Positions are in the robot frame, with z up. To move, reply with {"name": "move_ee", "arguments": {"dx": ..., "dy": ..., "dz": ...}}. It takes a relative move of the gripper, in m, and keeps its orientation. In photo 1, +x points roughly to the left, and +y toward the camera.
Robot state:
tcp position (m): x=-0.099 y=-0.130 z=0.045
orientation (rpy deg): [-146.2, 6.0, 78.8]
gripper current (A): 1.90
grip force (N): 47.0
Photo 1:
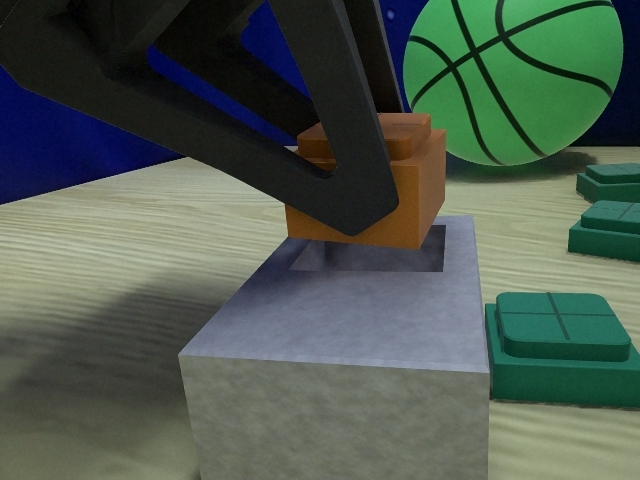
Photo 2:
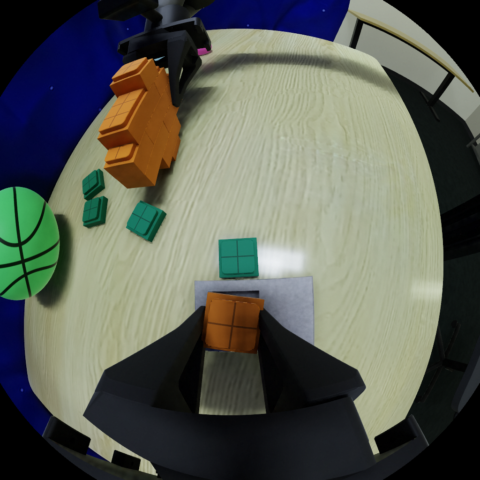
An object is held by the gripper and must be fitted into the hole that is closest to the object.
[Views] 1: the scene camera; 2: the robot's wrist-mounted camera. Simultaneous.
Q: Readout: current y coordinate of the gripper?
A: -0.130 m
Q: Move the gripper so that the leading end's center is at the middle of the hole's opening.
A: {"name": "move_ee", "arguments": {"dx": 0.000, "dy": 0.000, "dz": -0.007}}
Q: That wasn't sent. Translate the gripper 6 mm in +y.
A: {"name": "move_ee", "arguments": {"dx": 0.000, "dy": 0.006, "dz": 0.000}}
